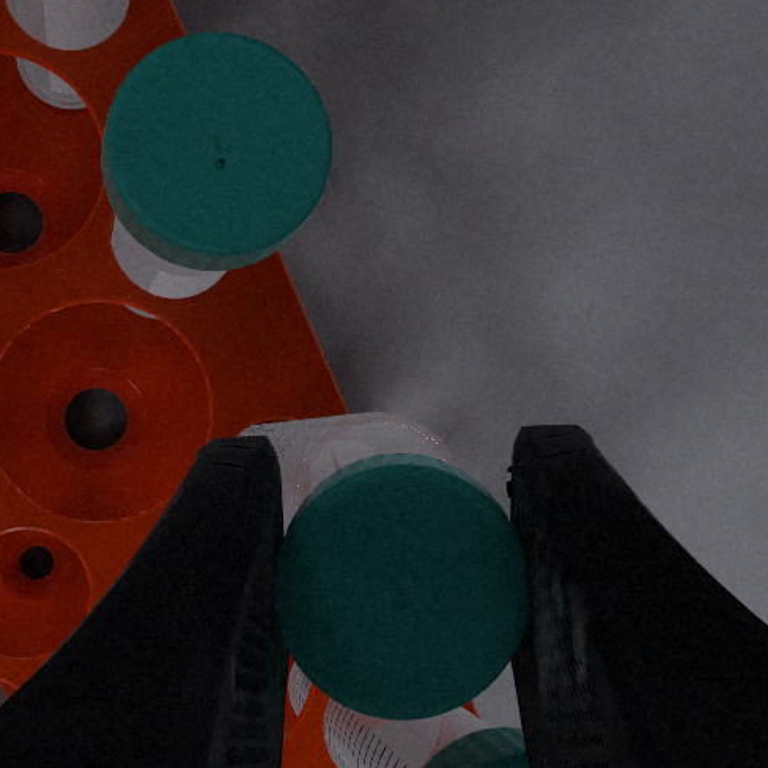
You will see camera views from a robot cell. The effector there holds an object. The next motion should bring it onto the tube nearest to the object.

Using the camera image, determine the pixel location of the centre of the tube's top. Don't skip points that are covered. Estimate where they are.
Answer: [378, 501]

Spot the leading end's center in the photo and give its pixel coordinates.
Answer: [399, 573]

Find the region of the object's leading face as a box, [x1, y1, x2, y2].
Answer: [278, 452, 520, 694]

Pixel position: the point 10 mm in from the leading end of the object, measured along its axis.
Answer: [402, 592]

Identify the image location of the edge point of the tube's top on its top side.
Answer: [378, 410]

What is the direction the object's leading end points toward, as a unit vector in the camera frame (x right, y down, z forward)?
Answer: [-0.01, 0.01, 1.00]

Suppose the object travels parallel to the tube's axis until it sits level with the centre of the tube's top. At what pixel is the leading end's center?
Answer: [387, 568]

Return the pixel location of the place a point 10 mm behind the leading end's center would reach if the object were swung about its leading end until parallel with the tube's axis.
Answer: [427, 584]

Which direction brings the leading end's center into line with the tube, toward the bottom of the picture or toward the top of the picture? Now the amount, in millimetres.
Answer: Up, 6.2 mm

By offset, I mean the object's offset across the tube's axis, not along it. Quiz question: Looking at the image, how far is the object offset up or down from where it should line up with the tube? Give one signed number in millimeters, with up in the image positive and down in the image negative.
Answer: -6.2 mm

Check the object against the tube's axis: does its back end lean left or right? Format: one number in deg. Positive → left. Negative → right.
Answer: 12

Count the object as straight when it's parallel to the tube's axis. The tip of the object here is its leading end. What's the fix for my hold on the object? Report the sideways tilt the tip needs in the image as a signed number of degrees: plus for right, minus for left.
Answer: -12°

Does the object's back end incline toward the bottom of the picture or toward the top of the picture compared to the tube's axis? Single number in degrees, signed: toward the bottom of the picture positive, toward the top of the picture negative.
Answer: 4

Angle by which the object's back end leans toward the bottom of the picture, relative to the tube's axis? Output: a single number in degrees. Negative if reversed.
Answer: 4

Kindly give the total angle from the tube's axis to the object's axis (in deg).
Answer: 12°
